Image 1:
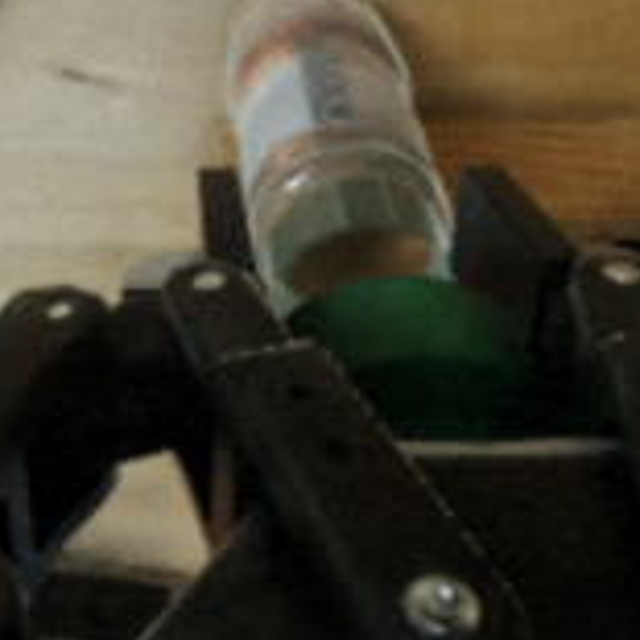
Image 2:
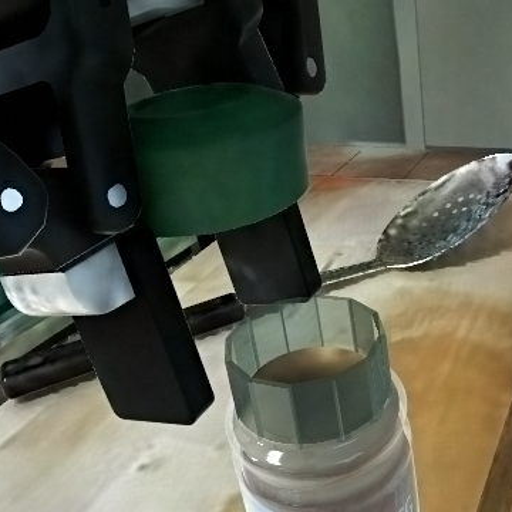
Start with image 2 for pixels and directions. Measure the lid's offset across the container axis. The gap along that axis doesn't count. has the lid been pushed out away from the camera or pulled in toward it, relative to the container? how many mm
pushed out away from the camera, 5 mm
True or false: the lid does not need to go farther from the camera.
True
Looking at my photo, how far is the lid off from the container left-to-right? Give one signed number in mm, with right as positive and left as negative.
-13 mm
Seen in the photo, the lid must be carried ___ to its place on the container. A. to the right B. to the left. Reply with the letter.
A
